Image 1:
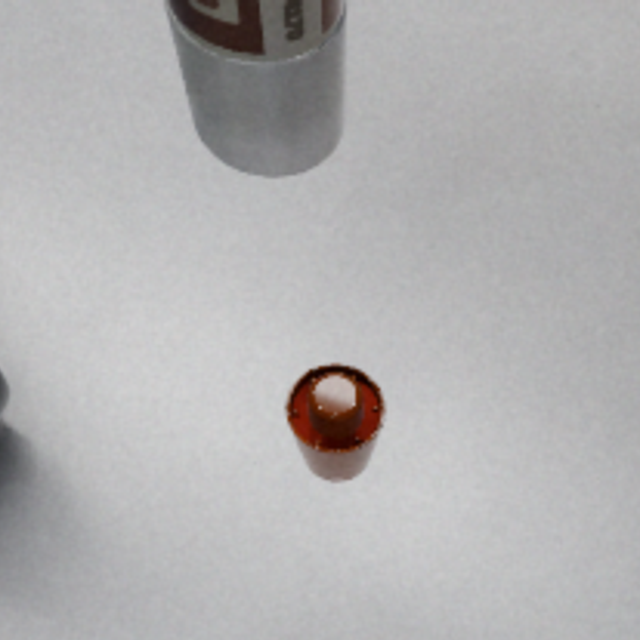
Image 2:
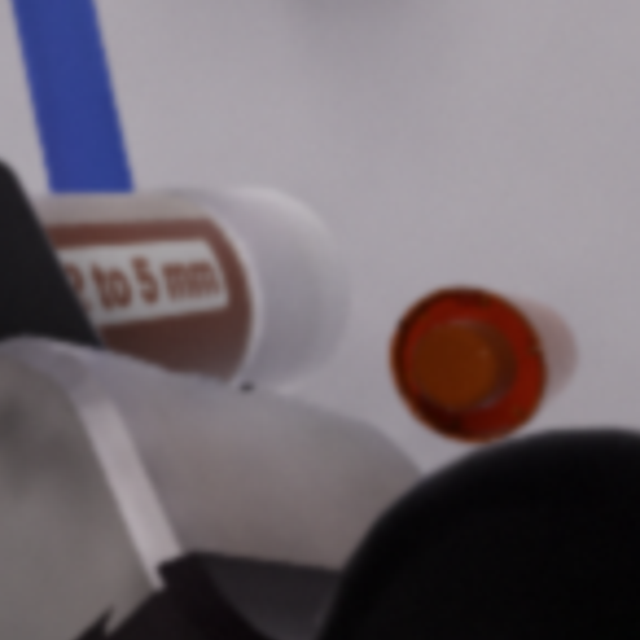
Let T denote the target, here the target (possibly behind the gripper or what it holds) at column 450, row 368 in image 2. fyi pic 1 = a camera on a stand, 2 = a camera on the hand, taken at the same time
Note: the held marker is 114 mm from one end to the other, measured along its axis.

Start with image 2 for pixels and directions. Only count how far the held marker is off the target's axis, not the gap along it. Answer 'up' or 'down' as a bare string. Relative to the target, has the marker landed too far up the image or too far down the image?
up
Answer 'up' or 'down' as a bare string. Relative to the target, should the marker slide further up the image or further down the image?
down
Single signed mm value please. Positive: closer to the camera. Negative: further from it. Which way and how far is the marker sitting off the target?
4.7
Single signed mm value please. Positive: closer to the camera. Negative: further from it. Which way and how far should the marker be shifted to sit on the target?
-4.7
